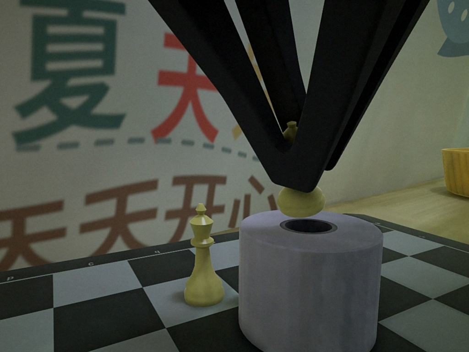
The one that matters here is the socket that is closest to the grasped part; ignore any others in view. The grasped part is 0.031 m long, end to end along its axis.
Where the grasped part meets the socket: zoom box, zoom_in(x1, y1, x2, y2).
zoom_in(210, 80, 410, 280)
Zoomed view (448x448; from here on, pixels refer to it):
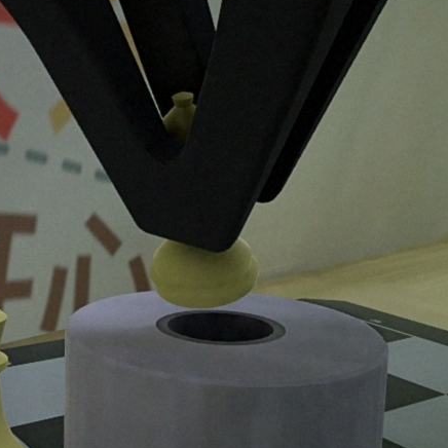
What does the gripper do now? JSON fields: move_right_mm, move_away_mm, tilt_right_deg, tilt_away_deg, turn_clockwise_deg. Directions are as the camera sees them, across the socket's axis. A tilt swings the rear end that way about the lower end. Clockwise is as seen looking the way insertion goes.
{"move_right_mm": 2.7, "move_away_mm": 5.7, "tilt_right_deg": 5, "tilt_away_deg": 23, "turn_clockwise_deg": 0}
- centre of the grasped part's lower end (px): (204, 277)
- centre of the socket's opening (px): (219, 326)
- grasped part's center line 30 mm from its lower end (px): (191, 102)
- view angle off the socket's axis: 74°
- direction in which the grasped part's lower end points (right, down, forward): [0.16, 0.85, 0.50]
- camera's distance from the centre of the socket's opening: 13.0 cm
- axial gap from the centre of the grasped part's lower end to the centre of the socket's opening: 9.5 mm
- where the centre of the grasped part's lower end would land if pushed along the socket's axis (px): (202, 335)
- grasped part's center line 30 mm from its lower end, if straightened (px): (211, 85)
